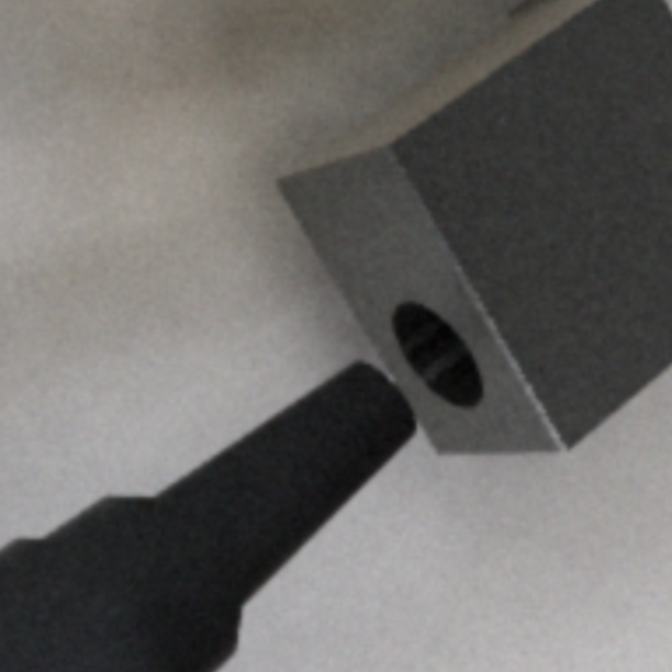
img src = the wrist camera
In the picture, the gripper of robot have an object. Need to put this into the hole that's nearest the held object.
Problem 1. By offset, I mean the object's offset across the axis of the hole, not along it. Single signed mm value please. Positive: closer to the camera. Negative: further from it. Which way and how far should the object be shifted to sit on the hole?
-1.8
